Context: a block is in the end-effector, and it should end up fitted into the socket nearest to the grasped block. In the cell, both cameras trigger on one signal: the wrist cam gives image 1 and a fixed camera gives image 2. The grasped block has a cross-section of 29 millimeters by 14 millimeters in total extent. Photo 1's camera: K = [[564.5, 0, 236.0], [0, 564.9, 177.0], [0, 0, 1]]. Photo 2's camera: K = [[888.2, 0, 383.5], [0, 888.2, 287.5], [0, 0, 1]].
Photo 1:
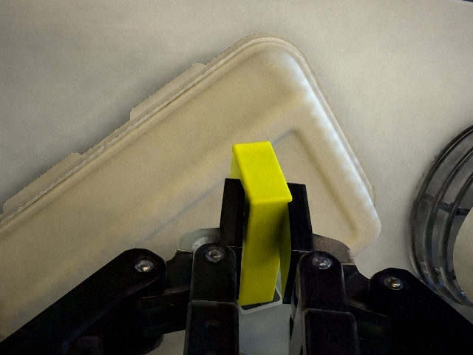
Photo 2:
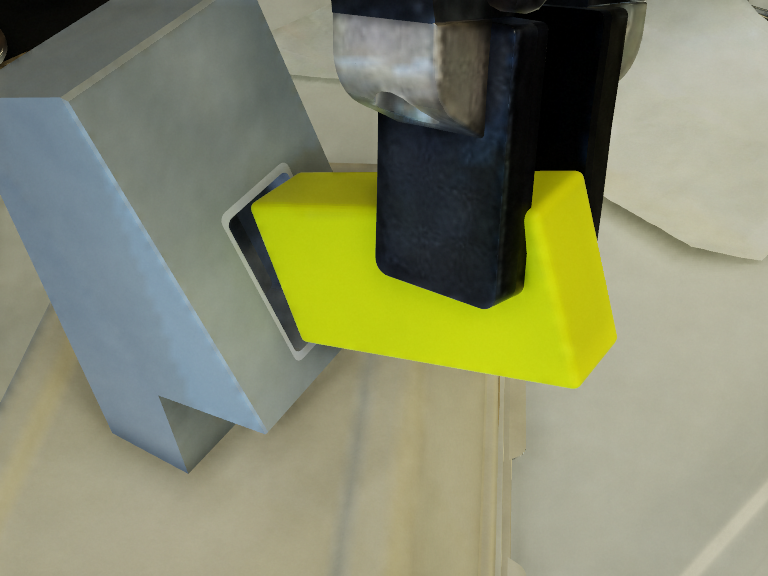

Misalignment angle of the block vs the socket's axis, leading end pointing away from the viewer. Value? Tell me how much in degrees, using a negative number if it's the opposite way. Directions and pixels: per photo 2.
1
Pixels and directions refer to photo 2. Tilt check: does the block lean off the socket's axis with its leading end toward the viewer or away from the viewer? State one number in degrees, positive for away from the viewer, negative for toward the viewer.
1
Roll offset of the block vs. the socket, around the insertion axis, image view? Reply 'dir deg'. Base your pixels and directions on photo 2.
cw 9
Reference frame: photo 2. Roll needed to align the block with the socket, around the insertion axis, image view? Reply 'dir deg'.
ccw 9
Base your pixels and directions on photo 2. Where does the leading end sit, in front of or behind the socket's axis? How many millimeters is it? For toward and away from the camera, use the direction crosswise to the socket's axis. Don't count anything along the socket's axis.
0 mm
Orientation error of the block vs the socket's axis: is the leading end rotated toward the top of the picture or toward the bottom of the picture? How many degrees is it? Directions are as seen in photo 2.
3 degrees down
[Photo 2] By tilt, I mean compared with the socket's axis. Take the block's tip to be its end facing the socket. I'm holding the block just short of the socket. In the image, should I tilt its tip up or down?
Up
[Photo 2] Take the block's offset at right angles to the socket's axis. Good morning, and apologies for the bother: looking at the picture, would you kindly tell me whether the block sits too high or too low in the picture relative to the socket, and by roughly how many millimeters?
Too high, by 1 mm
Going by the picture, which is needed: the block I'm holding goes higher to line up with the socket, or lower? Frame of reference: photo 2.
lower
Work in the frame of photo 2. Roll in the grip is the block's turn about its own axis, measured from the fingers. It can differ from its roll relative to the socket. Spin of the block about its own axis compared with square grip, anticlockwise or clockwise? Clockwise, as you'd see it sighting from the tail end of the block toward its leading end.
anticlockwise
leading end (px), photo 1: (247, 274)
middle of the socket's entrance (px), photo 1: (247, 275)
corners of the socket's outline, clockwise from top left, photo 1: (215, 252), (251, 243), (281, 300), (243, 311)
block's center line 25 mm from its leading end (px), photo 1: (252, 234)
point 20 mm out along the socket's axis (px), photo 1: (251, 241)
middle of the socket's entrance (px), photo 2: (291, 264)
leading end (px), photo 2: (300, 257)
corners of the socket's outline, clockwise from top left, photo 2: (226, 222), (285, 169), (347, 299), (297, 354)
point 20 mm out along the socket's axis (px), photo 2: (371, 278)
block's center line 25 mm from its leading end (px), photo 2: (402, 266)
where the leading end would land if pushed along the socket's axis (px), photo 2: (291, 256)
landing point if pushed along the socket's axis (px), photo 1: (246, 278)
